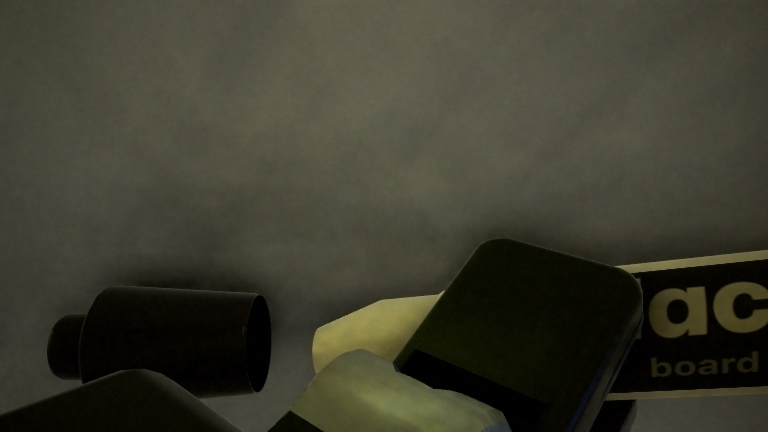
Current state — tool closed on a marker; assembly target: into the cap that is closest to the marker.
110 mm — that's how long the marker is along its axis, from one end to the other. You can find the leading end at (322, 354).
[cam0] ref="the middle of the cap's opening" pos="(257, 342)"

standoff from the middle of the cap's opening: 9.9 mm
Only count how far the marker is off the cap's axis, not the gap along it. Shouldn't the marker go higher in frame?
Yes
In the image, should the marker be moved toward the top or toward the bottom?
Top
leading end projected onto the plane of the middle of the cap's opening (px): (256, 355)
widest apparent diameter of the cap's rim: 97 px
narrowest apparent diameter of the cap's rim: 26 px
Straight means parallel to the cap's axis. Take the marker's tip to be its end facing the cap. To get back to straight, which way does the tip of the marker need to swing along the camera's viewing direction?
Toward the camera
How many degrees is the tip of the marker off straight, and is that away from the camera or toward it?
11°, away from the camera
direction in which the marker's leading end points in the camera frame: [-0.97, 0.12, 0.23]
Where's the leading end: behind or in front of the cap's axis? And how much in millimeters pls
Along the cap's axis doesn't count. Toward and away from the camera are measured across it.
in front, 0.1 mm
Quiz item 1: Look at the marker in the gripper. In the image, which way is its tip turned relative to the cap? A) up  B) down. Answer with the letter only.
B
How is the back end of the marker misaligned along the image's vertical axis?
Tilted up
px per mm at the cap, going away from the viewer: 1.8
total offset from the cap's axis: 1.8 mm
